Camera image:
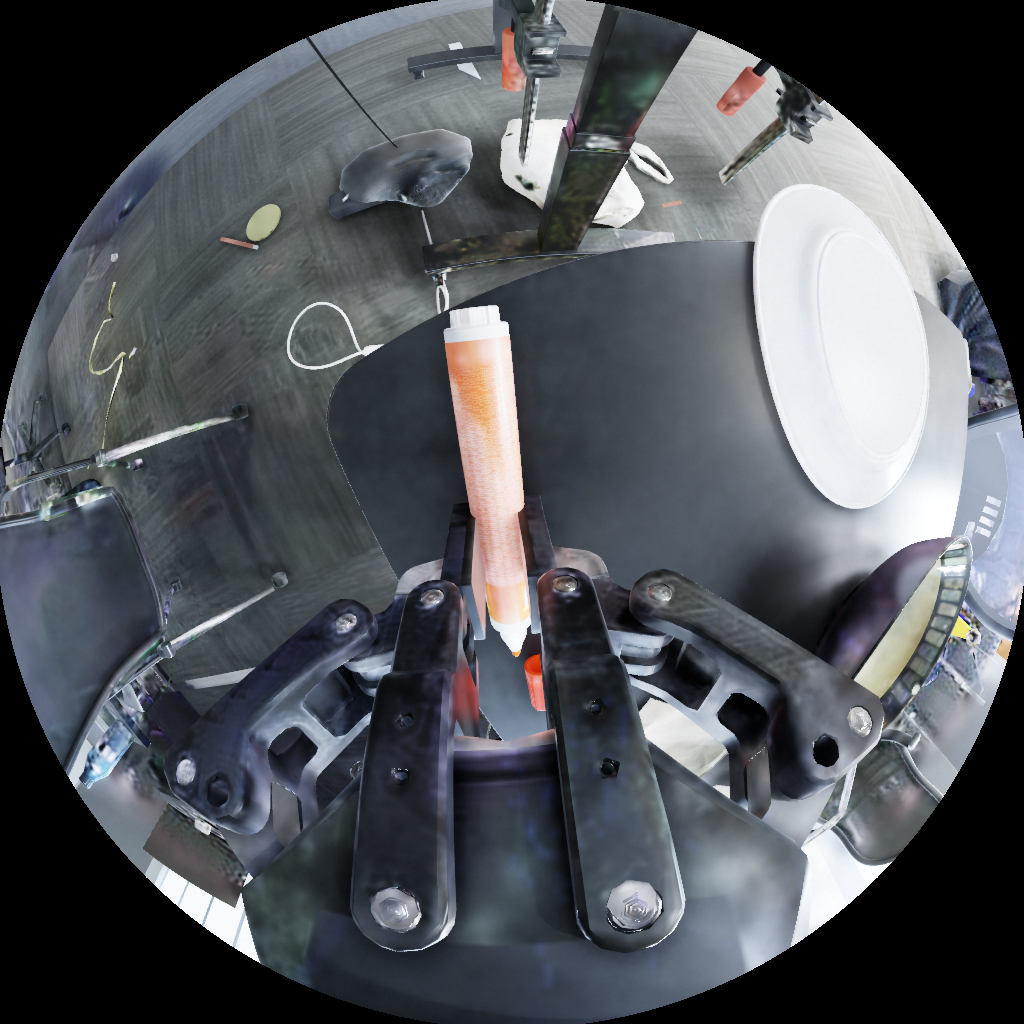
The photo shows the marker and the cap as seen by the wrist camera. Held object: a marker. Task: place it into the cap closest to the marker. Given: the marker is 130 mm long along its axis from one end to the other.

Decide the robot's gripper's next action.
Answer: Swing the marker's back end 14° farther from the camera, pivoting on its leading end. Move the marker 10 mm right and 3 mm farther from the camera. Then guide it straight in.
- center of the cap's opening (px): (540, 664)
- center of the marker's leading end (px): (516, 656)
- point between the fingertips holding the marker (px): (500, 524)
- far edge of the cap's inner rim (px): (538, 656)
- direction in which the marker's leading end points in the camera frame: [0.09, 0.85, 0.53]
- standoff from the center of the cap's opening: 9 mm
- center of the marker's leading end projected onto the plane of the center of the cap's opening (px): (518, 671)
